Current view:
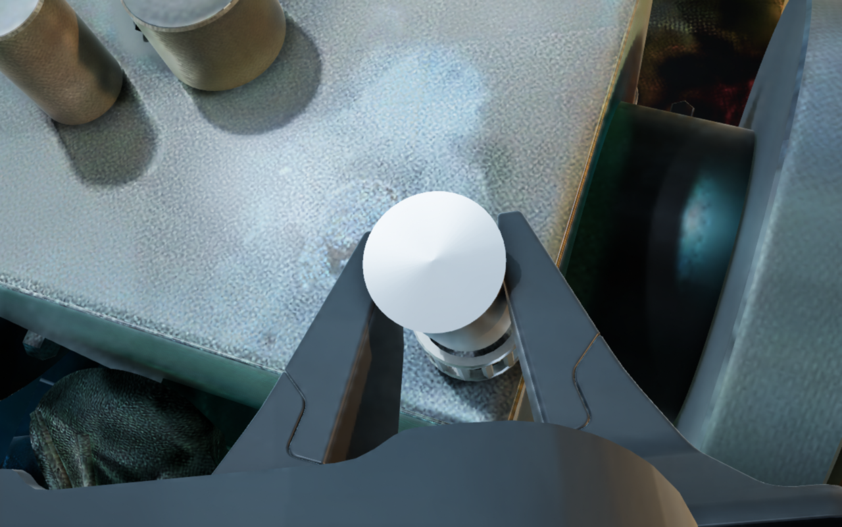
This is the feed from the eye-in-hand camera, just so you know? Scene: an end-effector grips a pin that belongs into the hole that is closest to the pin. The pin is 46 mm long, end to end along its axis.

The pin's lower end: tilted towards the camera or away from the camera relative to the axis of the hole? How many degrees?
away, 8 degrees
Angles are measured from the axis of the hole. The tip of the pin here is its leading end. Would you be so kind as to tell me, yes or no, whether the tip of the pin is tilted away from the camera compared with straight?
Yes
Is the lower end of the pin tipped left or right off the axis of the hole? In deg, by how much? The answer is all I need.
right, 4 degrees
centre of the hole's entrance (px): (469, 309)
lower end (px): (466, 302)
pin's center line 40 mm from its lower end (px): (438, 267)
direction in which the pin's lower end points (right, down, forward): [0.16, 0.18, 0.97]
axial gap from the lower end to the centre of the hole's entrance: 6.0 mm
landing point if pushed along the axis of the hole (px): (469, 310)
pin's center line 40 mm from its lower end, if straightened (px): (444, 228)
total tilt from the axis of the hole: 9 degrees
